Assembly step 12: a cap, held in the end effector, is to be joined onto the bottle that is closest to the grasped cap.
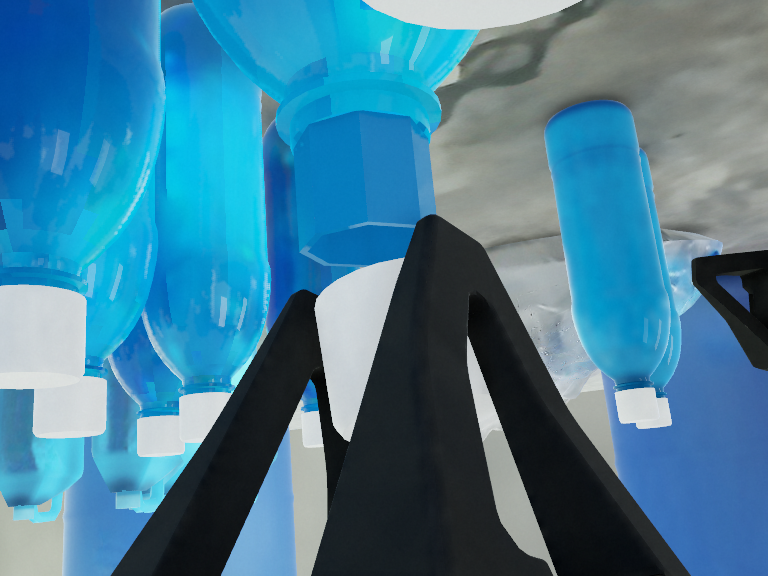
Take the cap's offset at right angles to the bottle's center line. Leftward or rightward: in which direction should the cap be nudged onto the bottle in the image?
Leftward
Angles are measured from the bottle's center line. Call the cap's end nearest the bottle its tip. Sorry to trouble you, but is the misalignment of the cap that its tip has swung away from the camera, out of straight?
Yes
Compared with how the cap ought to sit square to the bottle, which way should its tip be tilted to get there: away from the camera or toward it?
Toward it
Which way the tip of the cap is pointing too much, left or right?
It points too much to the left.
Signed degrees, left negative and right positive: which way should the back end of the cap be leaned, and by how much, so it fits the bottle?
-6°
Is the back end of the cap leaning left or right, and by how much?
Right, 6°
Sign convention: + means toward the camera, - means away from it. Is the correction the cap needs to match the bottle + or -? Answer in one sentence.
The correction is +.
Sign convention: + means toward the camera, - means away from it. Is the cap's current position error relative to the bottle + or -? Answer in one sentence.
The error is -.
